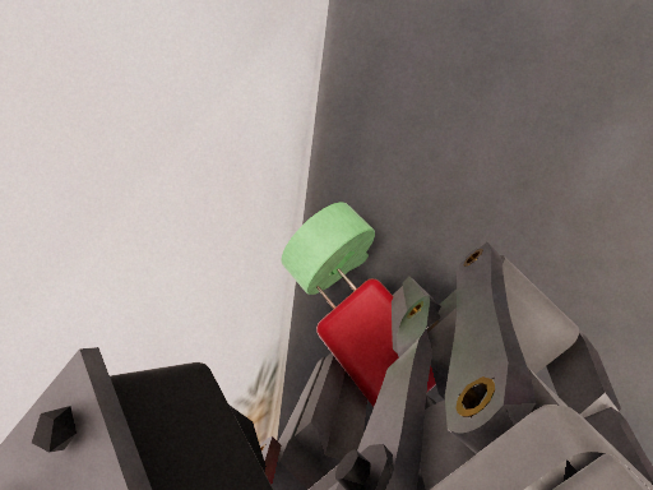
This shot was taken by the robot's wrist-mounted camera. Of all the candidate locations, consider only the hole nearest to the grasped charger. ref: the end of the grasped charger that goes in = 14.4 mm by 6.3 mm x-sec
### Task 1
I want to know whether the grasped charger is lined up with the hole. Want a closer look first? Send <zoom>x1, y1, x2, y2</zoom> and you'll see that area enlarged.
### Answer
<zoom>240, 220, 390, 370</zoom>
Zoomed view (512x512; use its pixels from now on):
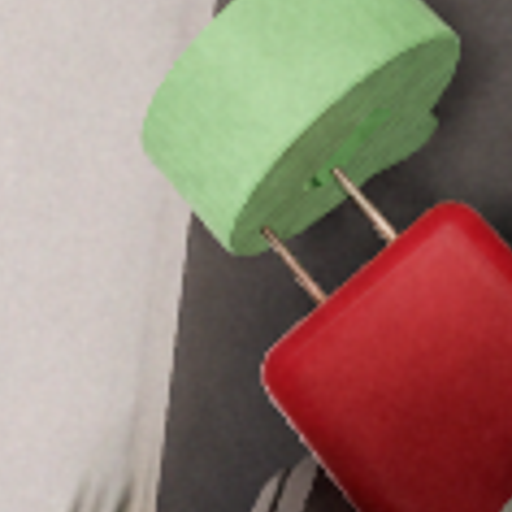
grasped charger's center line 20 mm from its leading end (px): (394,311)
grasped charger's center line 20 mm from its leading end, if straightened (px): (398,309)
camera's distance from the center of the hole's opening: 17.1 cm
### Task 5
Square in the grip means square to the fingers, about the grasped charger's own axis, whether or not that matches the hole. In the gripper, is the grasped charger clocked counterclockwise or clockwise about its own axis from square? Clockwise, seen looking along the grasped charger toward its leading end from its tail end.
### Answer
clockwise
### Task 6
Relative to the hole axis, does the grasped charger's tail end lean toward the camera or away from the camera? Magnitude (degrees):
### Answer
4° toward
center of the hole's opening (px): (348,149)
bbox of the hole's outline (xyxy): [302, 109, 393, 189]
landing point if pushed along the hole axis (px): (292,192)
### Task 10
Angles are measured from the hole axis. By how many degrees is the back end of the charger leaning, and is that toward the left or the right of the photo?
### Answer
2°, toward the left.
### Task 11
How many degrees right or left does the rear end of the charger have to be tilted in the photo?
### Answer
2° right.
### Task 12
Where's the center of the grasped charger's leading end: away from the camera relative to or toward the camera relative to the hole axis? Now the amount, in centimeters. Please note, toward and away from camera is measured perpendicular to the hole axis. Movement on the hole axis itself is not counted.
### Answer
Can't tell exactly from this view: probably between 1.10 cm toward and 0.00 cm. I'd look again from closer, or from another side.
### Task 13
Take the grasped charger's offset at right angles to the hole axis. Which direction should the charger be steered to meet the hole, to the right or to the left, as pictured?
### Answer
It should be steered to the right.
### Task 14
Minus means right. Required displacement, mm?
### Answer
-9.9 mm
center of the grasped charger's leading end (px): (301,202)
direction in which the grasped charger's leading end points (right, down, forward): [-0.62, -0.69, 0.38]
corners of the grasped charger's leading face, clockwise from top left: (257,230), (336,162), (343,175), (267,240)
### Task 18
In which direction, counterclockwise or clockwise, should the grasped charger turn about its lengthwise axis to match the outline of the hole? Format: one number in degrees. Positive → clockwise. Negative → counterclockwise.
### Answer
-23
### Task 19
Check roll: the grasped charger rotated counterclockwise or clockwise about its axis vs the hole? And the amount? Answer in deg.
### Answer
23° clockwise
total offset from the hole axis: 1.04 cm
